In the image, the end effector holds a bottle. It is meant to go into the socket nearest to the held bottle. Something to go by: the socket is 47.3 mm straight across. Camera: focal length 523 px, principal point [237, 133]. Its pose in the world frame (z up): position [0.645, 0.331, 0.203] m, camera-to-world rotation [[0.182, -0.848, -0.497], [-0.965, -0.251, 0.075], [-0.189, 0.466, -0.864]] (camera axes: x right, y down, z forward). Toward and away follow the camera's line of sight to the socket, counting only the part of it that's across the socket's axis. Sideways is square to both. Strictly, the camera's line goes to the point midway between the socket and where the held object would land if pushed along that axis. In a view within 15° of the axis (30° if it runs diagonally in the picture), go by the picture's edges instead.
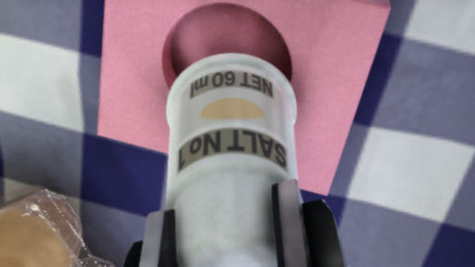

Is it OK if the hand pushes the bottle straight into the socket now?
Not yet. Tilt the bottle's tail end 14 degrees left and 3 degrees toward the camera, pivoting on its leading end. Move the bottle 8.5 mm left and 9.0 mm toward the camera. Then slide it straight in.
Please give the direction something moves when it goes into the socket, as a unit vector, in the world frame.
[0.00, 0.00, -1.00]
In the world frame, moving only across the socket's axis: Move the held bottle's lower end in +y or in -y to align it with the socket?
+y
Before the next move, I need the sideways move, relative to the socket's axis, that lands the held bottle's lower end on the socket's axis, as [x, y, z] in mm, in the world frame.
[10.8, 5.9, 0.0]
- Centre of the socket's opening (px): [225, 68]
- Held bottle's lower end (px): [231, 109]
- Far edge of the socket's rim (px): [199, 119]
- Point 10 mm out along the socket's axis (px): [219, 79]
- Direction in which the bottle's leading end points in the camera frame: [-0.02, -0.60, 0.80]
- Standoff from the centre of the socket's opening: 8.2 mm
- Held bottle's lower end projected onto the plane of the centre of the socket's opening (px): [236, 99]
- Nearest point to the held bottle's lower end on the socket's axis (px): [220, 77]
